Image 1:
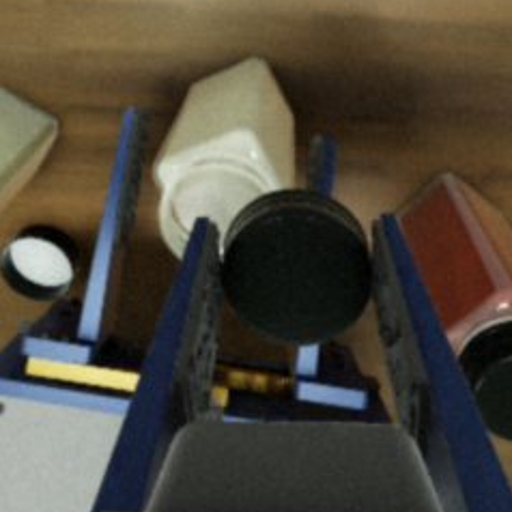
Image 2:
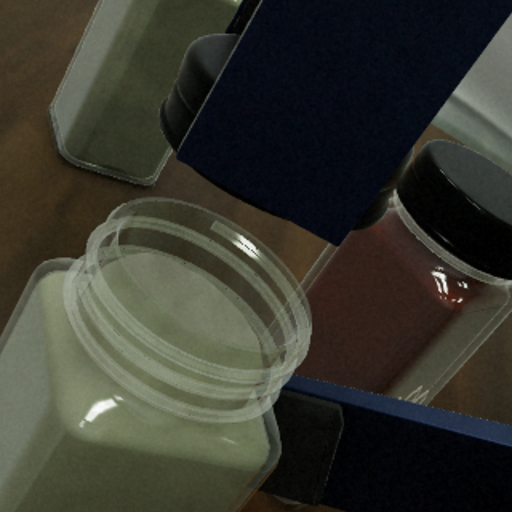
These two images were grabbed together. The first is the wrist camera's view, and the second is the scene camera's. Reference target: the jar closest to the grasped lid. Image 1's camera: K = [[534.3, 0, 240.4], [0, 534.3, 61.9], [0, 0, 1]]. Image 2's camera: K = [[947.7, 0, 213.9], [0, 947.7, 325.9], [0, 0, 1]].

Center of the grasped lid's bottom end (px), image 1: (295, 255)
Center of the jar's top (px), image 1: (216, 227)
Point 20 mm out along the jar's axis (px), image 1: (206, 271)
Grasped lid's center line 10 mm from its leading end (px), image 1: (296, 276)
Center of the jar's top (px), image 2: (214, 270)
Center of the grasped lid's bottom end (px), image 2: (273, 159)
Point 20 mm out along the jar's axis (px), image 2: (281, 166)
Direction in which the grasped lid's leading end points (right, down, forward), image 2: [-0.37, 0.76, 0.54]
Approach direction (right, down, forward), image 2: [-0.47, 0.70, 0.54]
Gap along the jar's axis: 0.0105 m
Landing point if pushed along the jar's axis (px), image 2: (243, 207)
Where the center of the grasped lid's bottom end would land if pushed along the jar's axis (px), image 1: (294, 233)
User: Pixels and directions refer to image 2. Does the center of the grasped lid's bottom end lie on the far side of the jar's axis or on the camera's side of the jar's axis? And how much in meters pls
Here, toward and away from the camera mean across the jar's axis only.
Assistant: Far side, 0.0240 m
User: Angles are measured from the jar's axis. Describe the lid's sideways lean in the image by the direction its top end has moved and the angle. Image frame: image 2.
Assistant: Left, 7°
